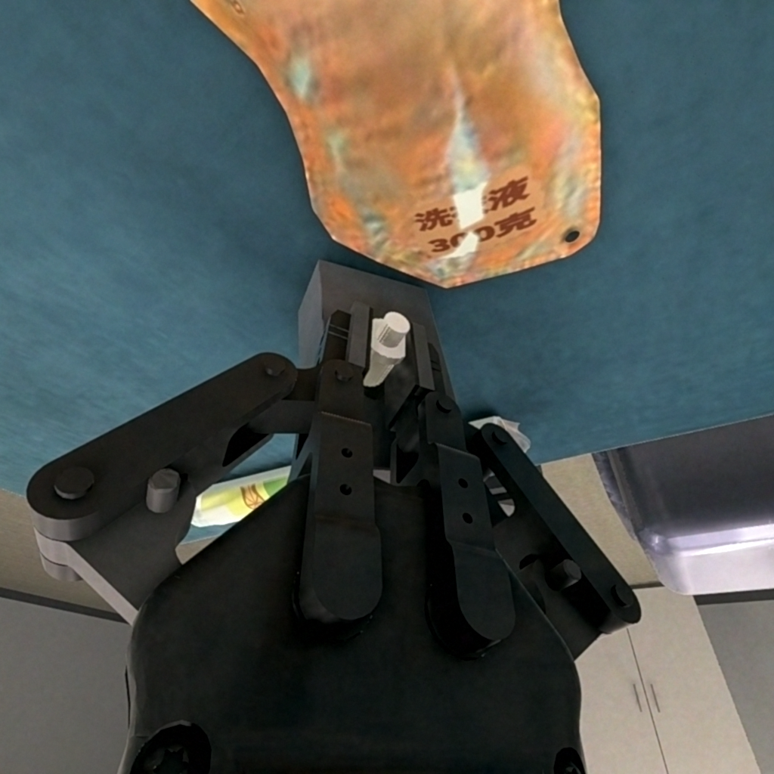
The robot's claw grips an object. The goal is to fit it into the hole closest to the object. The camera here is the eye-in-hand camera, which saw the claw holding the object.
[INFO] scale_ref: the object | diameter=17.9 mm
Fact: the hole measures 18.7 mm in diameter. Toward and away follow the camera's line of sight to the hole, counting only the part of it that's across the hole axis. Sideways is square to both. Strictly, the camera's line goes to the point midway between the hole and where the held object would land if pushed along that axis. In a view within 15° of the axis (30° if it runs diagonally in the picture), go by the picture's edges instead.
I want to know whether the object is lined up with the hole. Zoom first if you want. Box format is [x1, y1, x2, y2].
[280, 310, 410, 440]
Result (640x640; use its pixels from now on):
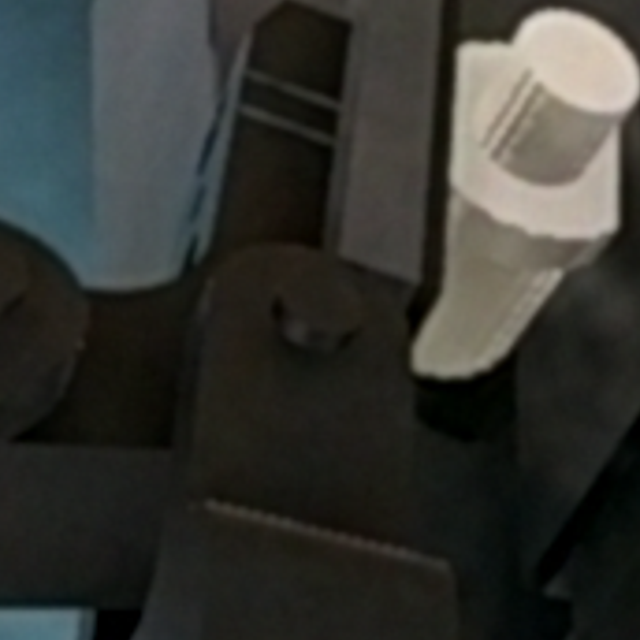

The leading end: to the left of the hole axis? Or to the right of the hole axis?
left

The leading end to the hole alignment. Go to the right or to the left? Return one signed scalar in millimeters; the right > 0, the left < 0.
4.4

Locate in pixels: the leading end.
(422, 302)

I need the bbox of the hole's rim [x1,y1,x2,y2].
[350, 249, 569, 445]

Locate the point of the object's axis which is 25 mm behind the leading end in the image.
(562, 89)

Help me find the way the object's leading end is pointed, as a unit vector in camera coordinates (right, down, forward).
[-0.42, 0.56, 0.72]

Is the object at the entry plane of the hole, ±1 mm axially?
no

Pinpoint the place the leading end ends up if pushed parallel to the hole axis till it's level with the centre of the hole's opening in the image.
(406, 326)

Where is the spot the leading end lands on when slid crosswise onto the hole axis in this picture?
(478, 320)

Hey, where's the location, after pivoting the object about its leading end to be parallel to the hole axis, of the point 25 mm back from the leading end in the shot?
(561, 87)
